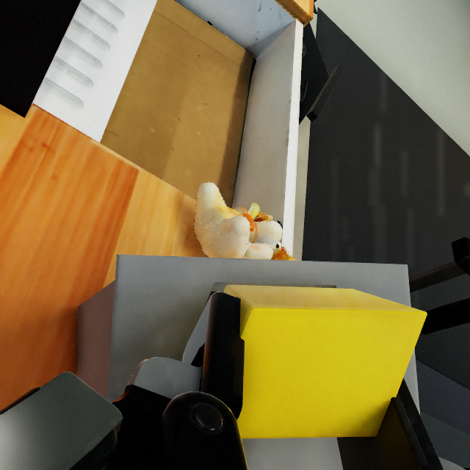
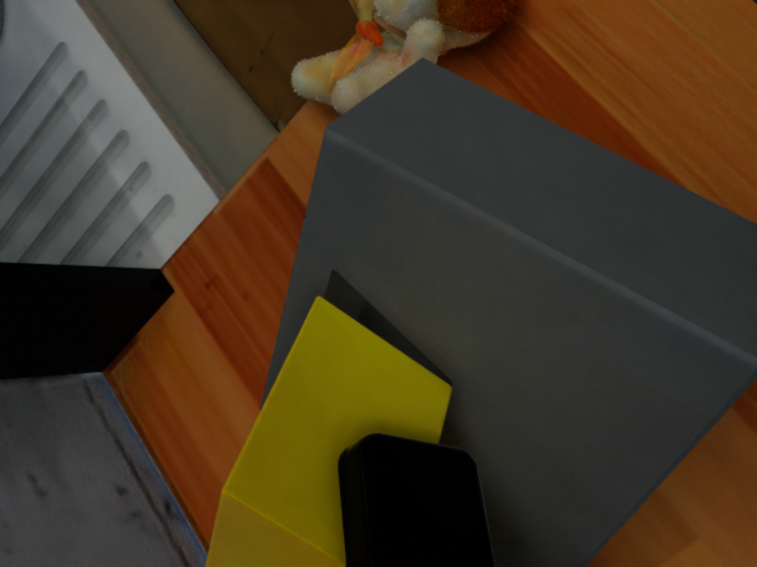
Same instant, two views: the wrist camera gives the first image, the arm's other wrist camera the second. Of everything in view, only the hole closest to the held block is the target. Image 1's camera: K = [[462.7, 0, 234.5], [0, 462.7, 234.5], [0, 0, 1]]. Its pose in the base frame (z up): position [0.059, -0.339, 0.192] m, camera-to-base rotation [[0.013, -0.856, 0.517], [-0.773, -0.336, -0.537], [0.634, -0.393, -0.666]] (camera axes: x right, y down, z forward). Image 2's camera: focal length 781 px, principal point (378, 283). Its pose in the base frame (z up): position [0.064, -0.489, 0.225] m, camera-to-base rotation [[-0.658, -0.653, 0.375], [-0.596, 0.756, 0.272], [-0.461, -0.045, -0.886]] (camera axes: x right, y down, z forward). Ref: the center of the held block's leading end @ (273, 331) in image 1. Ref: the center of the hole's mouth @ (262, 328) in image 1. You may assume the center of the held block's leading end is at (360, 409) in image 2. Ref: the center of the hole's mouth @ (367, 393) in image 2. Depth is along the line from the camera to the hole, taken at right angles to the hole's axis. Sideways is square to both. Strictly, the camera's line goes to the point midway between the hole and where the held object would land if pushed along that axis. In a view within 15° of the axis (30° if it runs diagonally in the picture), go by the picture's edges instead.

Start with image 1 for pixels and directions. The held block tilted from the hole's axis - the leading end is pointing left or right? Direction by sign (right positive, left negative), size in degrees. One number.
0

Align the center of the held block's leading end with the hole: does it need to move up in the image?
yes

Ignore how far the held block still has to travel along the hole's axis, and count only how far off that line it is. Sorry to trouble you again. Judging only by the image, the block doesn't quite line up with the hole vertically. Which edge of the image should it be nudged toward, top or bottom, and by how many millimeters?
Top, 1.2 mm

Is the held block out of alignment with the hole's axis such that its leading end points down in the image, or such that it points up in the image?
up

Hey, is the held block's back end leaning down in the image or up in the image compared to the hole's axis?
down
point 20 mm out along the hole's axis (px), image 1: (277, 325)
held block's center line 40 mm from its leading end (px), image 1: (318, 373)
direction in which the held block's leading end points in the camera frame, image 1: [-0.15, -0.01, 0.99]
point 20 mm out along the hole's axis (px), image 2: (311, 464)
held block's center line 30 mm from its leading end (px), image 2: (309, 550)
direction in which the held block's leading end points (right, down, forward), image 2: [0.25, -0.62, 0.75]
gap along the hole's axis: 5.8 mm
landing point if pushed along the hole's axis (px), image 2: (375, 390)
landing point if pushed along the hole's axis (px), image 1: (269, 332)
